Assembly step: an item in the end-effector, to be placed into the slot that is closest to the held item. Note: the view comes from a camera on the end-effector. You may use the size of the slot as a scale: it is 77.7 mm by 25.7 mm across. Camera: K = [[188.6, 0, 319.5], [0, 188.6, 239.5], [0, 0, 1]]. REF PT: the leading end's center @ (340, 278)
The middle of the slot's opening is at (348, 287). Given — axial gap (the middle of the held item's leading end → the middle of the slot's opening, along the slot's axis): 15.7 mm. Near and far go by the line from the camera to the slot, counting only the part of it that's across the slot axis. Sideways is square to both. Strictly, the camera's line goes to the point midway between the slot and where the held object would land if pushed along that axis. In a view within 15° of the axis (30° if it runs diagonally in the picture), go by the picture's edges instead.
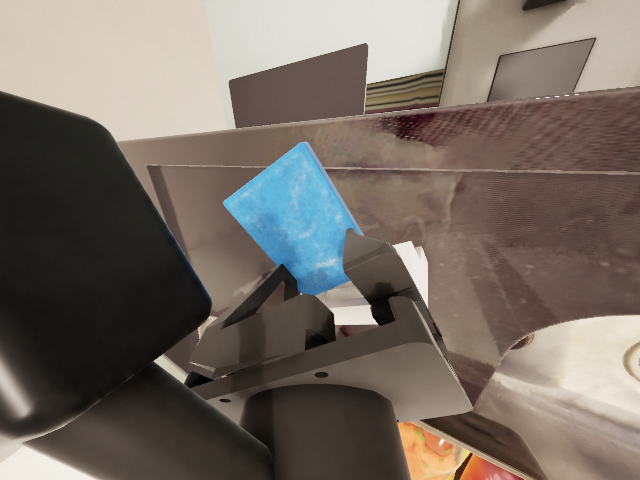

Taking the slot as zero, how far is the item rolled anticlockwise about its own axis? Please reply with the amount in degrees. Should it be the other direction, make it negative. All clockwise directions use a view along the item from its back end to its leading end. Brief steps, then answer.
Across its leading end, its midline runs from (308, 292) to (378, 261)
Matched to the slot, that would run from (311, 284) to (378, 270)
So it's rolled about 18° anticlockwise
Answer: 18

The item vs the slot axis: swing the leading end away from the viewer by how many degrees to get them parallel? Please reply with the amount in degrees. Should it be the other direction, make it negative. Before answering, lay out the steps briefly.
If it were straight, the item would be seen about 52° from end-on
It's seen about 56° from end-on
Its back end leans 56 - 52 = 4° away from the viewer, so its leading end points toward the viewer
Answer: 4

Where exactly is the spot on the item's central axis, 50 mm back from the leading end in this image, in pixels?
(309, 235)

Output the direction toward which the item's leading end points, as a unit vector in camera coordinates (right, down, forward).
[0.54, 0.76, 0.36]

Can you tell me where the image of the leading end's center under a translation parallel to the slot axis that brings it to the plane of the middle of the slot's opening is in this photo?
(349, 288)

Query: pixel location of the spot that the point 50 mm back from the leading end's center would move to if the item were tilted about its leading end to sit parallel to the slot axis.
(309, 238)
